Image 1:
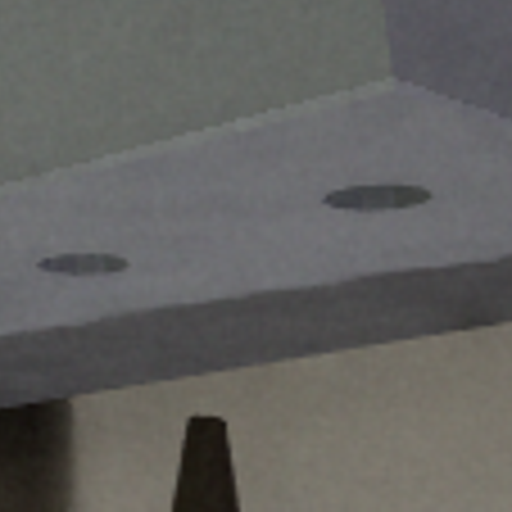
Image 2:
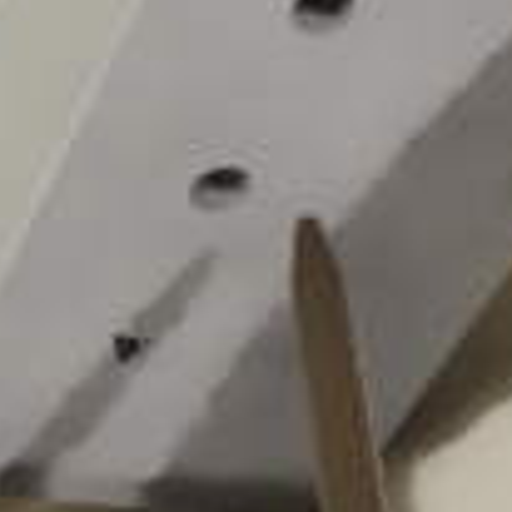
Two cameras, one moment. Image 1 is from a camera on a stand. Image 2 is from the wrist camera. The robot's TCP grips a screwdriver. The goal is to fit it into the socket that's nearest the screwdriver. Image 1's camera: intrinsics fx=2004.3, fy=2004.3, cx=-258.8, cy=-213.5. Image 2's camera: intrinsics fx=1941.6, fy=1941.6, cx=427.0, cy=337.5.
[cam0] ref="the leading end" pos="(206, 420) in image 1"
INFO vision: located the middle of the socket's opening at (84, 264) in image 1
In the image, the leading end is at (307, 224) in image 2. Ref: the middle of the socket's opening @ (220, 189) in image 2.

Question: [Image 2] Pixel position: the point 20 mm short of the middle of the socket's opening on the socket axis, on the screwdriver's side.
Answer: (269, 336)

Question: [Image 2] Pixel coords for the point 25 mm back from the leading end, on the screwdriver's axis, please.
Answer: (340, 414)

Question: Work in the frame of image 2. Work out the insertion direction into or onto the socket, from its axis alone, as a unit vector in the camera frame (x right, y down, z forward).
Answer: [-0.29, -0.74, 0.61]

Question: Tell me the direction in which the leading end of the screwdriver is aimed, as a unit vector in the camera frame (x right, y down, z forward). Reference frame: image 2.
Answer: [-0.16, -0.70, 0.69]

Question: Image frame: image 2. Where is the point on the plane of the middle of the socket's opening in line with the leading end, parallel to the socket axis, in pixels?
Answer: (279, 148)

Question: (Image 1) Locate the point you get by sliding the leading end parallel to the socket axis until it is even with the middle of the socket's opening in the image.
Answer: (192, 256)

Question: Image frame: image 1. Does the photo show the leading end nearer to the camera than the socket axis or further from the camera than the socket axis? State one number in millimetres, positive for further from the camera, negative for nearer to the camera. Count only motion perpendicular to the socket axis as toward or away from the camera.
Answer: -1.5

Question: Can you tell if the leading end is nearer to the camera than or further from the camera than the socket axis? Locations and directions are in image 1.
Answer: Nearer

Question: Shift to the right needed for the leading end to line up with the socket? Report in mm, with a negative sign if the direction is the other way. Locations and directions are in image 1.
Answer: -7.3

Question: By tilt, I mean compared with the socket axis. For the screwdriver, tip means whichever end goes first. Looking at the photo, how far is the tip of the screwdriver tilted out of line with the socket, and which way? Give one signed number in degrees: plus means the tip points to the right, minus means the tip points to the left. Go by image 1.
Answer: 6°

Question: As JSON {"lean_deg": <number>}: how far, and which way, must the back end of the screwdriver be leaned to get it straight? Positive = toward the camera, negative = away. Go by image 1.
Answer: {"lean_deg": -8}

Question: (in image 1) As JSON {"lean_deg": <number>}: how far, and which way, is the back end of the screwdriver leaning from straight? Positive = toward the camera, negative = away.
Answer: {"lean_deg": 8}
